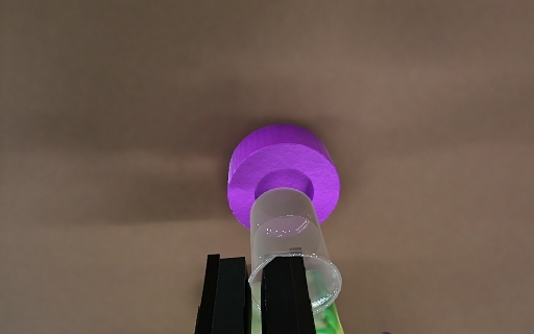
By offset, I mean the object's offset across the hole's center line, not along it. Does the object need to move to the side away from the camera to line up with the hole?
Yes
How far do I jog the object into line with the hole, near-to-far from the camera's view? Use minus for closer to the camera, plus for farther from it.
+2.4 mm
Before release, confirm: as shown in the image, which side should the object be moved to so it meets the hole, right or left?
Right
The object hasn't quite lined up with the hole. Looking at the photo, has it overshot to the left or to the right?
It has overshot to the left.
